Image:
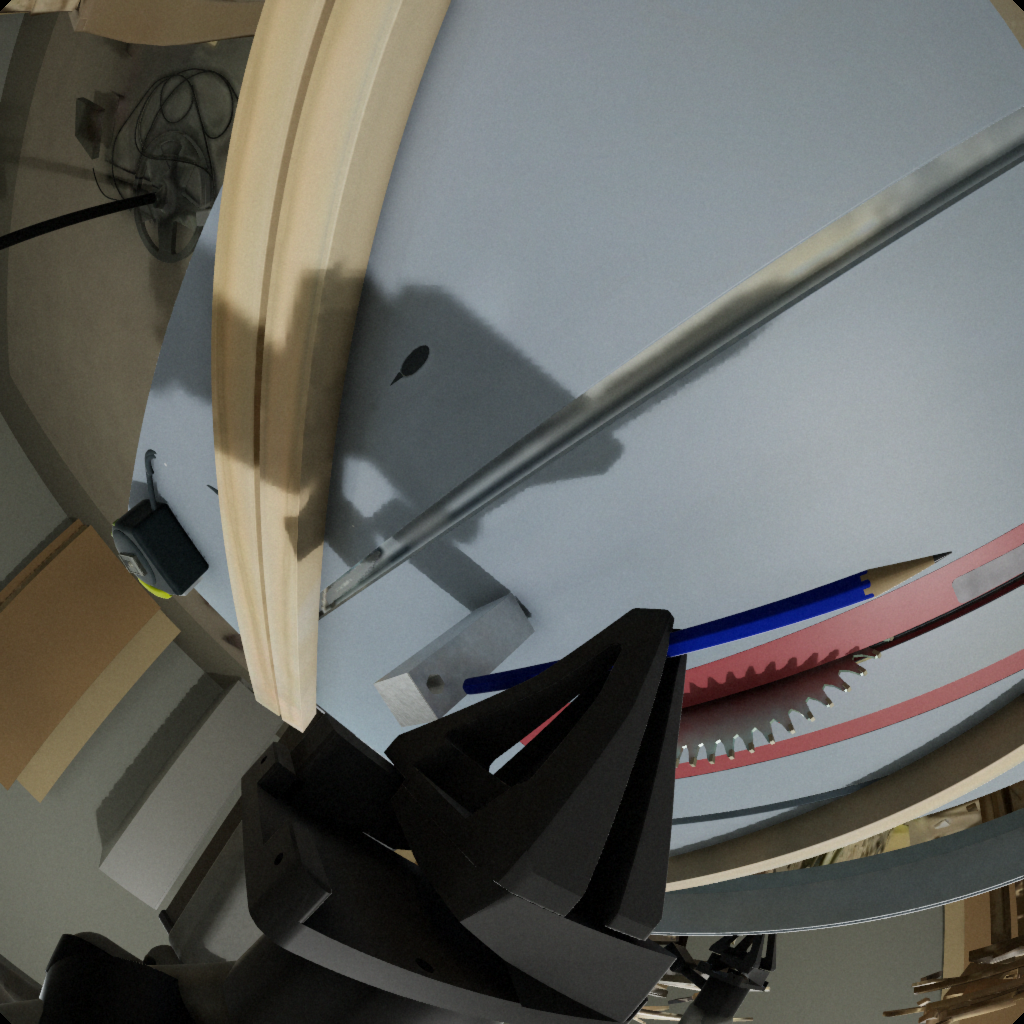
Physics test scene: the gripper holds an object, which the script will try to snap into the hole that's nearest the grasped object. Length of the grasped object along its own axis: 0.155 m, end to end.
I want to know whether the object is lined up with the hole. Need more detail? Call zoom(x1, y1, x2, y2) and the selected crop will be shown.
zoom(400, 640, 530, 770)
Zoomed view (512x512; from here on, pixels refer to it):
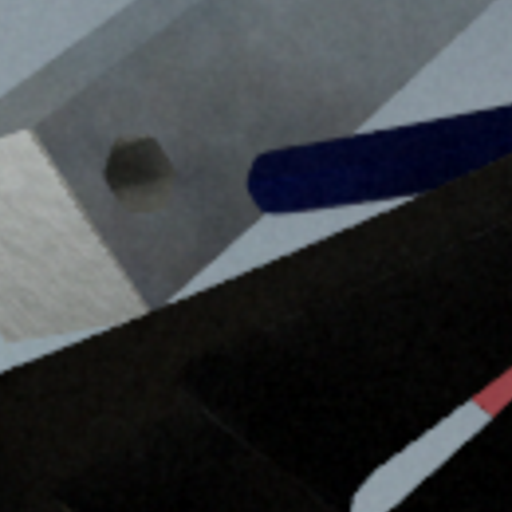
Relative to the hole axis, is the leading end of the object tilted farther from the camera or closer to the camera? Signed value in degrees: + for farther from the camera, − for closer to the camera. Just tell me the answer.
1.4
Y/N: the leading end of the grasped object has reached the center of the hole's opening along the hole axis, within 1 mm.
no
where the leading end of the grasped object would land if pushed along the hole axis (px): (218, 197)
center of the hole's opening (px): (140, 174)
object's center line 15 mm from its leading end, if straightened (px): (371, 155)
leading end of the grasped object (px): (264, 185)
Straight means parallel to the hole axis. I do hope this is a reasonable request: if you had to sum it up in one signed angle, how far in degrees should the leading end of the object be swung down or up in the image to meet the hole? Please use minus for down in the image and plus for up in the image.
-4.0°
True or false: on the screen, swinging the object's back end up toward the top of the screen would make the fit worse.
False
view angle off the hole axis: 36.6°
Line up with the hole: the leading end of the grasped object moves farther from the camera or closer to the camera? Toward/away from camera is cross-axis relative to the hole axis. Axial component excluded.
closer
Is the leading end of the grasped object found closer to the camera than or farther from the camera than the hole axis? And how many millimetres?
8.1 mm farther
